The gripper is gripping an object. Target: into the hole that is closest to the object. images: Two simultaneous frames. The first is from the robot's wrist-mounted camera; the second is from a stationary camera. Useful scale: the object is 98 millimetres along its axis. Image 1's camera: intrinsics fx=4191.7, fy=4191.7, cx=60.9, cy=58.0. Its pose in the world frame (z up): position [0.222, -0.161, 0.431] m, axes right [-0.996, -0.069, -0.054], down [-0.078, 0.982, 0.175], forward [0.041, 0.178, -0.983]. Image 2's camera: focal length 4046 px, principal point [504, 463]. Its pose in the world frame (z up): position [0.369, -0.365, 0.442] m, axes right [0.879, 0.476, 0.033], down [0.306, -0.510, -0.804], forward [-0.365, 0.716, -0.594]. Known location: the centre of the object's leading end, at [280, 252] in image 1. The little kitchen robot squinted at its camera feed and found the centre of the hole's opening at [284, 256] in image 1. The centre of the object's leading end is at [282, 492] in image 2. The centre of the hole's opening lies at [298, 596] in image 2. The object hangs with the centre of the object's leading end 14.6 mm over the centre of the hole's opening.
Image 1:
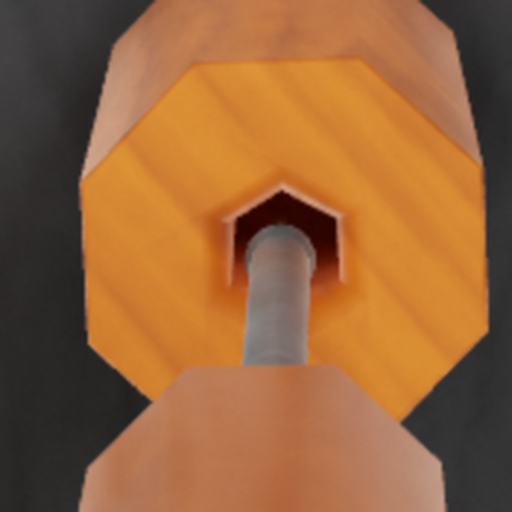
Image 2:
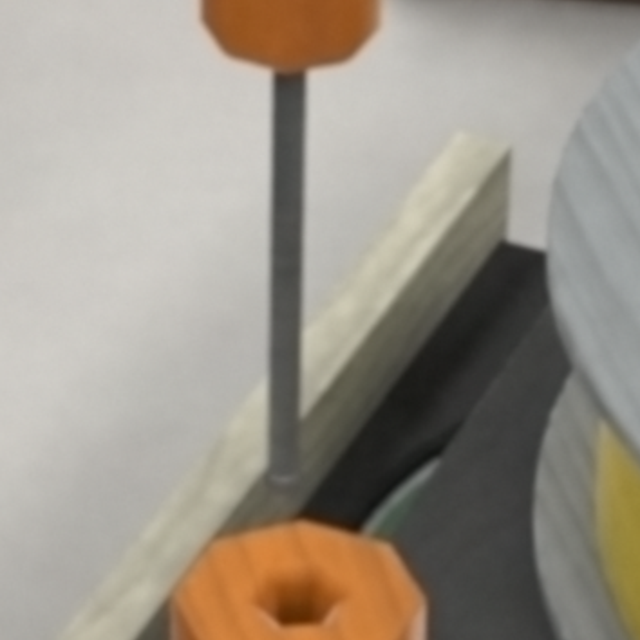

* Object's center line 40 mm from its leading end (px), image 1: [268, 472]
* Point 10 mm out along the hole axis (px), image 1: [283, 298]
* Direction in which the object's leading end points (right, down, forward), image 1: [0.06, -0.19, 0.98]
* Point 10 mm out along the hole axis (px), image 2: [298, 511]
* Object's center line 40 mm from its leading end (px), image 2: [289, 115]
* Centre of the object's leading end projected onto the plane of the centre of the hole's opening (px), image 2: [282, 617]
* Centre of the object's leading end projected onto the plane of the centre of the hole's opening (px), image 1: [281, 193]
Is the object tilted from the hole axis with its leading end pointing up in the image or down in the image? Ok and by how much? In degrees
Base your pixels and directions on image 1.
Up, 1°
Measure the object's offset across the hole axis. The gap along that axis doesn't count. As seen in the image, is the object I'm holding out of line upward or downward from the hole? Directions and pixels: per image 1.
upward
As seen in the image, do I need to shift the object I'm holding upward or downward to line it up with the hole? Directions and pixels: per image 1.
downward
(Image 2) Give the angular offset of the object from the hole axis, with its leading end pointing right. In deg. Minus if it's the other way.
-1
